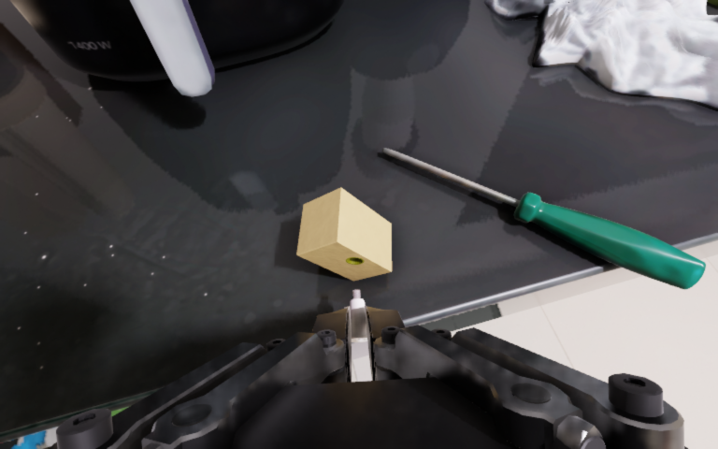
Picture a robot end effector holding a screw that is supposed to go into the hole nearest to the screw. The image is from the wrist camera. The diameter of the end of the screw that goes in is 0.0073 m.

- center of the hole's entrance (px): [354, 261]
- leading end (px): [356, 290]
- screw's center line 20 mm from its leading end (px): [358, 332]
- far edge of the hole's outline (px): [354, 264]
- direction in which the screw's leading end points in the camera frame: [-0.06, -0.87, 0.49]
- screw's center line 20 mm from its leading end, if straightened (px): [354, 332]
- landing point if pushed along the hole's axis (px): [357, 259]
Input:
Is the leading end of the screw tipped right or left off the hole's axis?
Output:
left
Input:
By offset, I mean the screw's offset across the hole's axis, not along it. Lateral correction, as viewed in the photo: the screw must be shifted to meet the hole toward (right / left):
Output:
Left
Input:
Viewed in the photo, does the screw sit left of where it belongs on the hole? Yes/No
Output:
No
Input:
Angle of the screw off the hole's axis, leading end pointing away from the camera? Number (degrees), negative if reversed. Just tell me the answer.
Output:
0
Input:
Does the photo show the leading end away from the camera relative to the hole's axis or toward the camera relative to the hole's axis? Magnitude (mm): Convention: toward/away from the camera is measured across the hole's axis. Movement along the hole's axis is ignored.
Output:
toward, 2.5 mm
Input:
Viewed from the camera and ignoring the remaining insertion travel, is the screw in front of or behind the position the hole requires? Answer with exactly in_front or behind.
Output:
in_front
